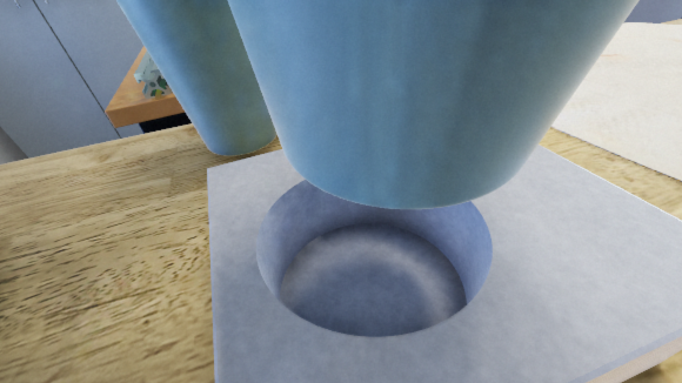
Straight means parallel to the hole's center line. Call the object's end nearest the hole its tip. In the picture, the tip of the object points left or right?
left

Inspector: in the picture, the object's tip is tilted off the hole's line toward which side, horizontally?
Left

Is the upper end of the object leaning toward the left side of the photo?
No

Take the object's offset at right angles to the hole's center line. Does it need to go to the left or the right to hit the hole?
left

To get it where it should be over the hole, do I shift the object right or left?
left

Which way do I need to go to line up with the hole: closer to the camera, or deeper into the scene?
Closer to the camera.

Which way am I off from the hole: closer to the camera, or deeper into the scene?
Deeper into the scene.
